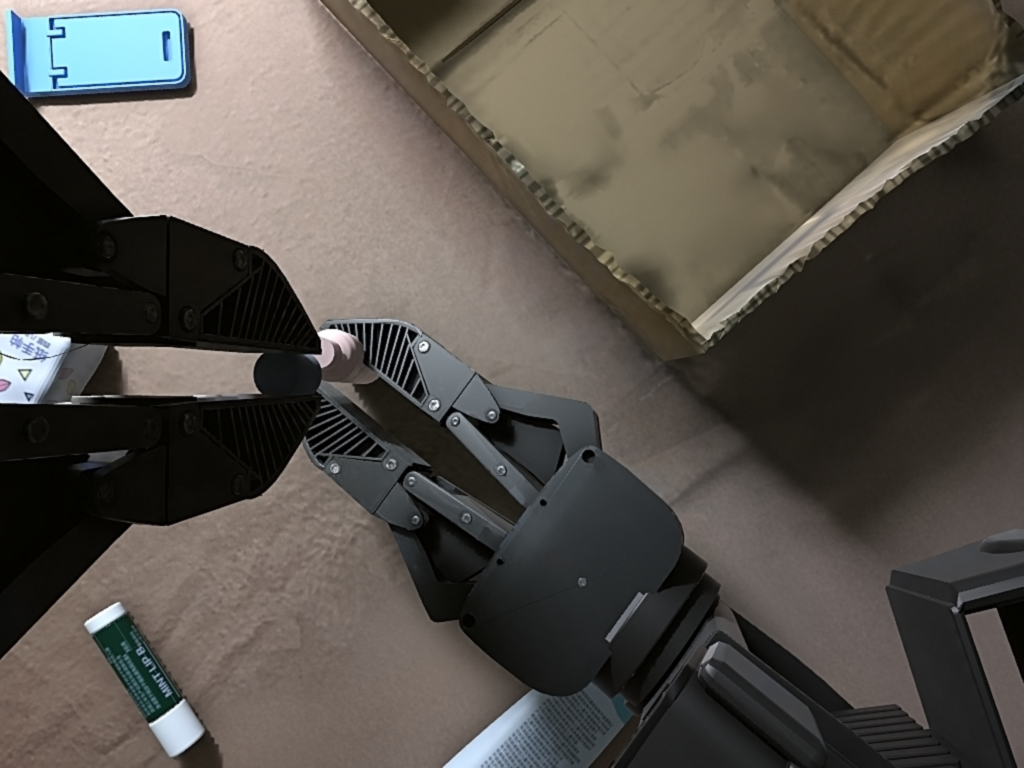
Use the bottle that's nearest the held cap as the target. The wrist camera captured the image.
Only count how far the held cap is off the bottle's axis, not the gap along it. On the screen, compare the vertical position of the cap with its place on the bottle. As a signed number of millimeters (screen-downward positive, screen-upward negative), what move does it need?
-8.4 mm
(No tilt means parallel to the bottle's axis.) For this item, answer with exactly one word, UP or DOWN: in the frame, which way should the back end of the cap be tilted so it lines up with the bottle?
UP
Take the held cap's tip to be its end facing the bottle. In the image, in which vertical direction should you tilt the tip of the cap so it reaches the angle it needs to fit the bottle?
Down
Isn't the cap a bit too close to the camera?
Yes
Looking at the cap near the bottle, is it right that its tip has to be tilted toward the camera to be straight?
No
